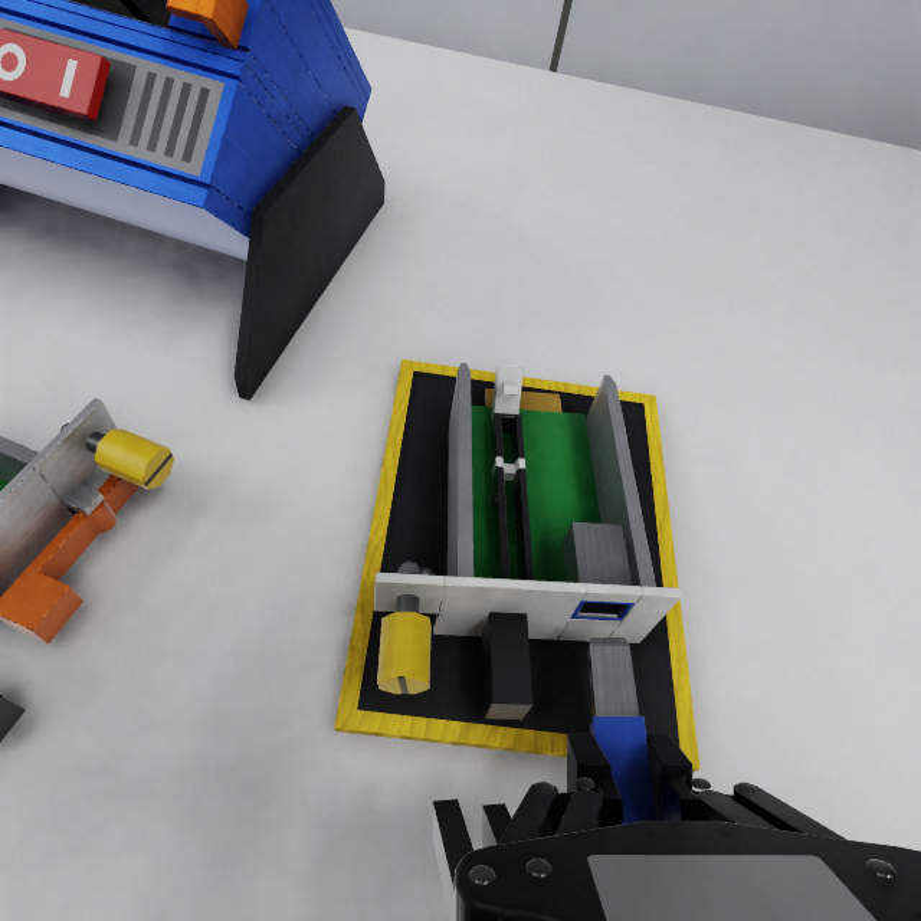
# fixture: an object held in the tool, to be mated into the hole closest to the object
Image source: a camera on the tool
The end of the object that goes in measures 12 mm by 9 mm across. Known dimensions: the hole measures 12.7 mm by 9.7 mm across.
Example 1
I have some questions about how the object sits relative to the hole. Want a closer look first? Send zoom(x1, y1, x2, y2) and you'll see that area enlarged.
zoom(440, 590, 690, 840)
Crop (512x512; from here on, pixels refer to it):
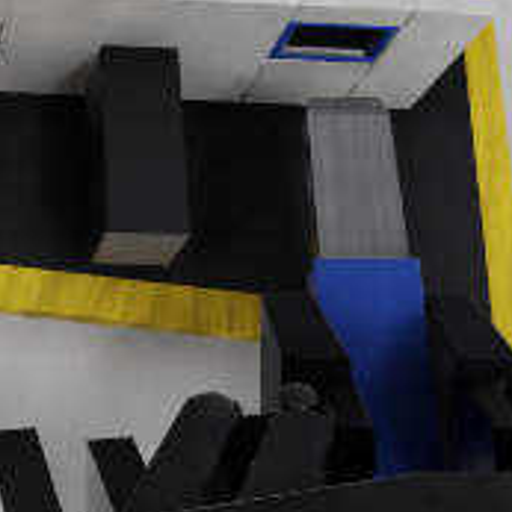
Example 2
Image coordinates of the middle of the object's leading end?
(342, 104)
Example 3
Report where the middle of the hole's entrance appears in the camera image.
(332, 43)
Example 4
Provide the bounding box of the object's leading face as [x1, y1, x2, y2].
[303, 94, 383, 113]
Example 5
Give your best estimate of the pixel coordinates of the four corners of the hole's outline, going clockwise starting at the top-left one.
(298, 27), (387, 31), (365, 59), (280, 55)
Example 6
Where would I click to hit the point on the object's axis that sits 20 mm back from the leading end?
(358, 244)
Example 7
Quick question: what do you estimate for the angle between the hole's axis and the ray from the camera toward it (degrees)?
67
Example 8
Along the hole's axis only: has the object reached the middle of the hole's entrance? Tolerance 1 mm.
No
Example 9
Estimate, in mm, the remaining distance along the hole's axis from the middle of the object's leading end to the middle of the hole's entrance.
9.4 mm
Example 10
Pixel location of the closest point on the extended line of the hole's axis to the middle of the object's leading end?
(341, 103)
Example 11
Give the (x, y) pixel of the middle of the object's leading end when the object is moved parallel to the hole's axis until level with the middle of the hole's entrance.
(334, 44)
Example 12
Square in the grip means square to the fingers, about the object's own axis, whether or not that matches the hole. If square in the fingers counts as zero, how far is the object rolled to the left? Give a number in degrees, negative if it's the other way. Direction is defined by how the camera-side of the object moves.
6
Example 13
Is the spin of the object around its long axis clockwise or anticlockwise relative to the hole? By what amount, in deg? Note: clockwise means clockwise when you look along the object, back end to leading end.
13 degrees anticlockwise
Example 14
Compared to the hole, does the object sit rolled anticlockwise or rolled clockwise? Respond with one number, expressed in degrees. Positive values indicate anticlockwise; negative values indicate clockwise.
13
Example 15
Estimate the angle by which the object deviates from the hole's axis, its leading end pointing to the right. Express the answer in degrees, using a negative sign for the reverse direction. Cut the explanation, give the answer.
1
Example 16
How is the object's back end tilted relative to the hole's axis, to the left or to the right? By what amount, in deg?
1 degree left
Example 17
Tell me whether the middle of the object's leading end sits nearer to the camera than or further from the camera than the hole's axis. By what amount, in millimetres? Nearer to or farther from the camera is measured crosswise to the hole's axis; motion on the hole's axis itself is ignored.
0.4 mm further
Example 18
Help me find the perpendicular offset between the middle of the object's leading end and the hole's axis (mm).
0.5
